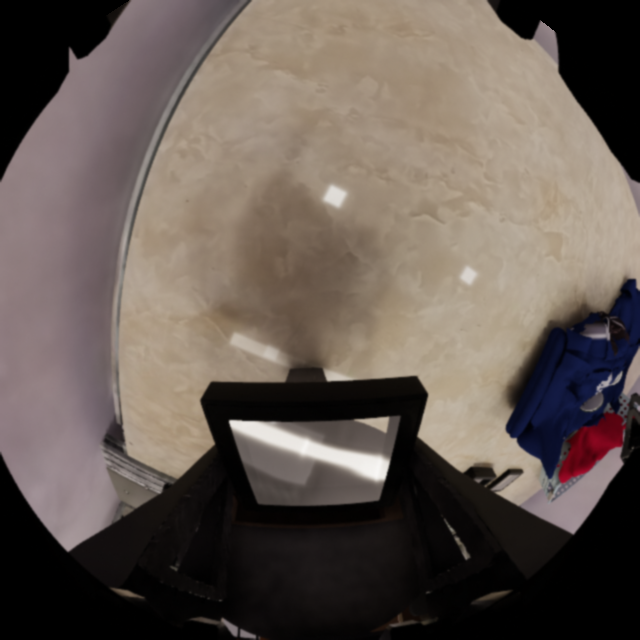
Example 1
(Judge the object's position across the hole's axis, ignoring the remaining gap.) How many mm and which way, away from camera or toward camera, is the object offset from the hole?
1 mm away from the camera.
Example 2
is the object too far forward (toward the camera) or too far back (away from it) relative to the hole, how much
too far back, 1 mm
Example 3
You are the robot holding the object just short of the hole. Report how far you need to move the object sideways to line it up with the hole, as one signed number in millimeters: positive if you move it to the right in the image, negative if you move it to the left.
-7 mm
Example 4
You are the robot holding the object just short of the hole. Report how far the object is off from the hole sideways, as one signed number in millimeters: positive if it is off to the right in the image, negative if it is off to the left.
+7 mm
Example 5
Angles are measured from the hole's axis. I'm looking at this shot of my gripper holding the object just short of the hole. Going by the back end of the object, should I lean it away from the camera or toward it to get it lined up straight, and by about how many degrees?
Toward the camera, 5°
